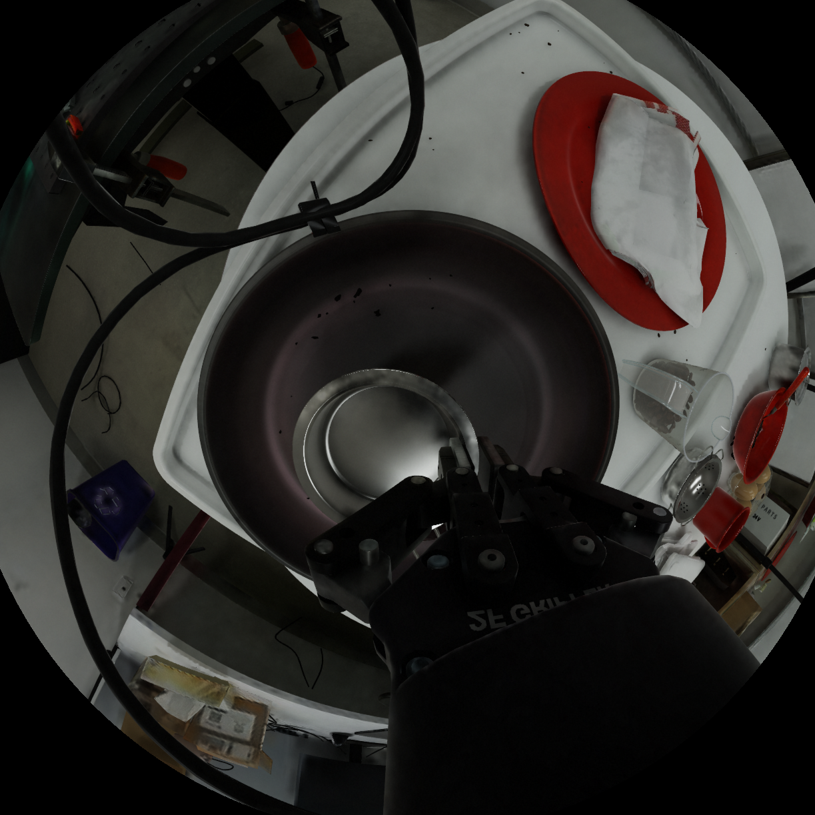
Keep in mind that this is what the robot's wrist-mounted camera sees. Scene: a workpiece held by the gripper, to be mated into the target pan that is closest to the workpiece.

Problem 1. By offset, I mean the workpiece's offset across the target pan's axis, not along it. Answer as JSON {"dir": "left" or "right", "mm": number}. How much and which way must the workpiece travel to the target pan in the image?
{"dir": "right", "mm": 16.2}

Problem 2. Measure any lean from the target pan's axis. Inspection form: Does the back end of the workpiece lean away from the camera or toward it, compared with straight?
The back end leans 4.8° toward the camera.

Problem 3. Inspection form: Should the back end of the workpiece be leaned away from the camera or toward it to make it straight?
The back end should be leaned 4.8° away from the camera.

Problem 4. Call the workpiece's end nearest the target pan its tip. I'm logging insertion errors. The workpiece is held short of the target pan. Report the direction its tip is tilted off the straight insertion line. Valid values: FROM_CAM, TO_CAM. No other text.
FROM_CAM

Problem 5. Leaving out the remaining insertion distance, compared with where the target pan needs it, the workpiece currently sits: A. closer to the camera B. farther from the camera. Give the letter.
A

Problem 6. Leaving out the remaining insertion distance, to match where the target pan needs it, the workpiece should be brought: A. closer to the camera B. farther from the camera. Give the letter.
B

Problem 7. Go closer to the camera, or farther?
Farther.

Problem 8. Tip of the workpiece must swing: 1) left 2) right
1

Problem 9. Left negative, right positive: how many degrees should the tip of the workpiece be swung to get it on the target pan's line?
-5.1°
